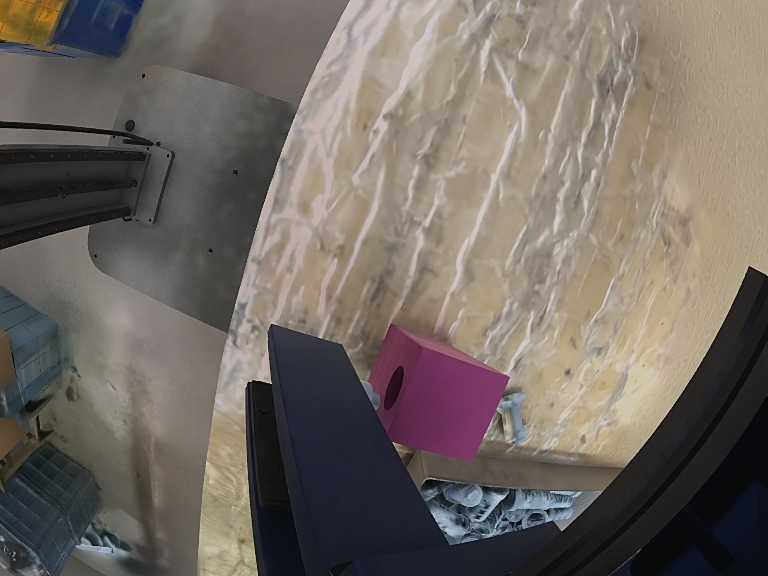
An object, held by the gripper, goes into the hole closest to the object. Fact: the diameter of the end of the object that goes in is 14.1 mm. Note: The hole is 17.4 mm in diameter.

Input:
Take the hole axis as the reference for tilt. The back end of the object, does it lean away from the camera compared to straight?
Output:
No

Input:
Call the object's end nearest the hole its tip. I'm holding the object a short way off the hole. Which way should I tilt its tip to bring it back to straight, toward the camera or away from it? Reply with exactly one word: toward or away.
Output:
toward
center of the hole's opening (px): [393, 388]
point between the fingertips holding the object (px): [293, 369]
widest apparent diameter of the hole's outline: 48 px
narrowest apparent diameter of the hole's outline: 13 px
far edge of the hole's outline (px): [387, 387]
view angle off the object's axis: 68 deg
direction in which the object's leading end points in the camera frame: [0.88, 0.38, 0.28]
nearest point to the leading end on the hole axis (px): [383, 384]
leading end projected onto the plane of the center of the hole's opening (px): [385, 408]
